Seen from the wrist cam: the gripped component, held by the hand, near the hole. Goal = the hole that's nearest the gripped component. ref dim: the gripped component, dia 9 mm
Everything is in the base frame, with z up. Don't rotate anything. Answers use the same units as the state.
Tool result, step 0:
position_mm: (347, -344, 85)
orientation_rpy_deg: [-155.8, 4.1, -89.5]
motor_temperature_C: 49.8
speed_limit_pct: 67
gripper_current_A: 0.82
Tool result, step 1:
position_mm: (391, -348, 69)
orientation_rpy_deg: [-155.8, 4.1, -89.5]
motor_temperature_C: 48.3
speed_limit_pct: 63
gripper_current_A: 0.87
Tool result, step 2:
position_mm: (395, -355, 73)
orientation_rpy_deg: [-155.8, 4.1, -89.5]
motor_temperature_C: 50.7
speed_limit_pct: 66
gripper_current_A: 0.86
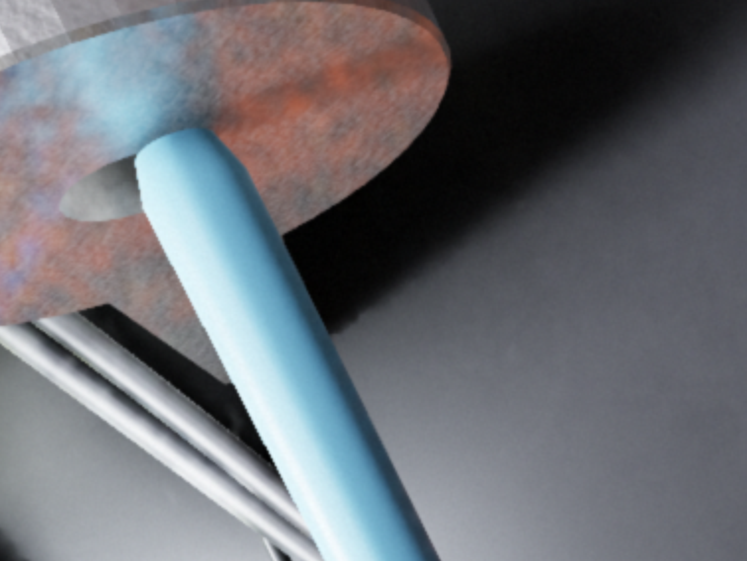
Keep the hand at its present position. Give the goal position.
(395, -355, 73)
